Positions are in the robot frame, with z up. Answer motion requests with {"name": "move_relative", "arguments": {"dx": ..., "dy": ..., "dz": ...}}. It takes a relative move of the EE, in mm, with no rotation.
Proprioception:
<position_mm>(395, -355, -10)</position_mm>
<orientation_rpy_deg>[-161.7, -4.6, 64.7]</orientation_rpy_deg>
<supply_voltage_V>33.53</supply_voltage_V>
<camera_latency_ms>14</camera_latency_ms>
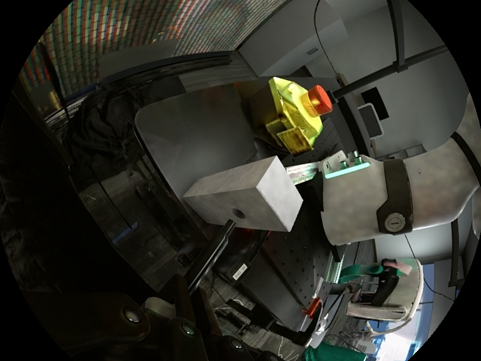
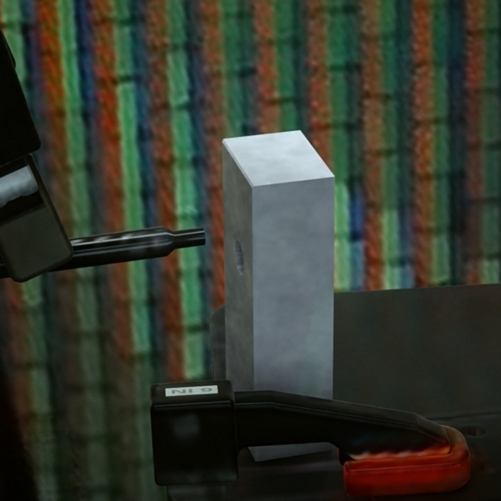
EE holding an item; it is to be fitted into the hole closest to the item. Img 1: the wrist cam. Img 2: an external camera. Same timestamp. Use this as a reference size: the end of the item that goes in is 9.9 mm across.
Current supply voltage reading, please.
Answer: 33.53 V
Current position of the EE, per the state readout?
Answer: (395, -355, -10)
